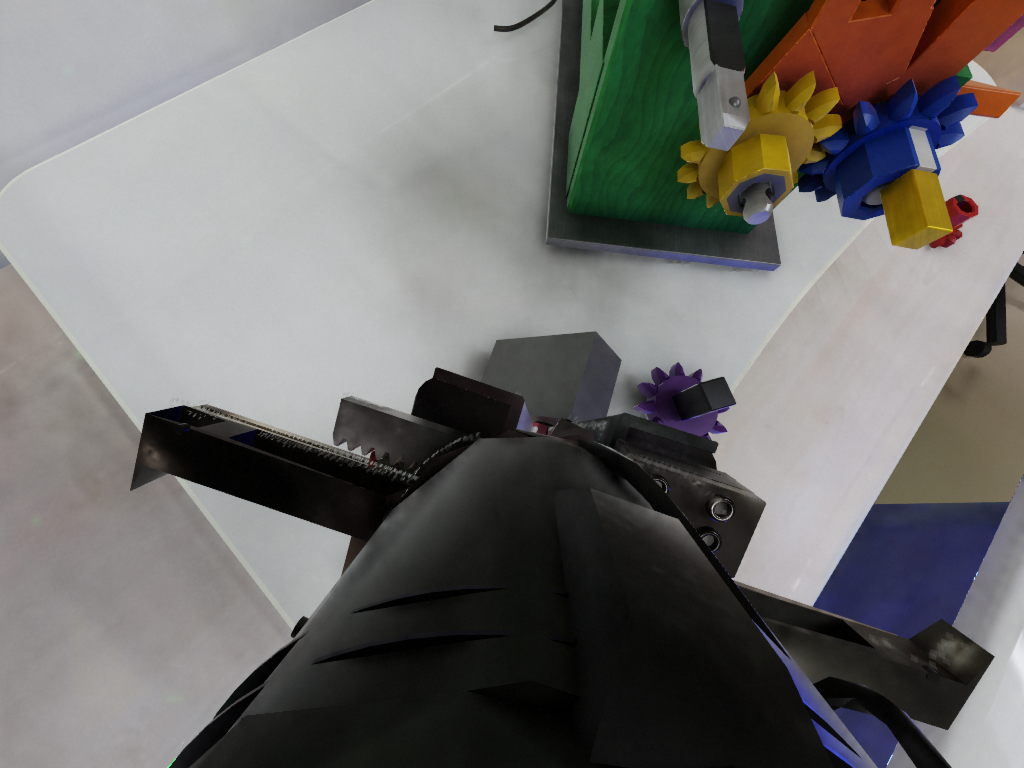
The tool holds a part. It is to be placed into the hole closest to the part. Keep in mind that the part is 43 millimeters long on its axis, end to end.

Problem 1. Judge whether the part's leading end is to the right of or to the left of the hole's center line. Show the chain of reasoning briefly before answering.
Leading end at (542, 425), hole at (547, 426)
Gap along the axis ≈ 1.7 mm
Pushed straight in, it lands at (543, 421)
Its miss has a component of 5.6 px to the left
Scale that way ≈ 2.14 px/mm
Offset = 5.6 / 2.14 = 2.6 mm
Final answer: Left

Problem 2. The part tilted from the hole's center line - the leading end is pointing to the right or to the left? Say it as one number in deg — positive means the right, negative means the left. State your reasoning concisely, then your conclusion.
Leading end at (542, 425)
10 mm back along its center line: (535, 446)
If it were straight, that would be at (535, 445)
The difference has a component of 0.4 px to the right
At about 2.22 px/mm, that's 0.4 / 2.22 = 0.2 mm
Its rear end leans asin(0.2 / 10) = 1° that way, so its leading end points to the left
Final answer: -1

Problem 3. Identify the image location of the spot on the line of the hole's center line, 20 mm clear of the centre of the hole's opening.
(534, 466)

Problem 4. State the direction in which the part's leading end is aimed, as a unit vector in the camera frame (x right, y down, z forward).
[0.31, -0.92, 0.24]
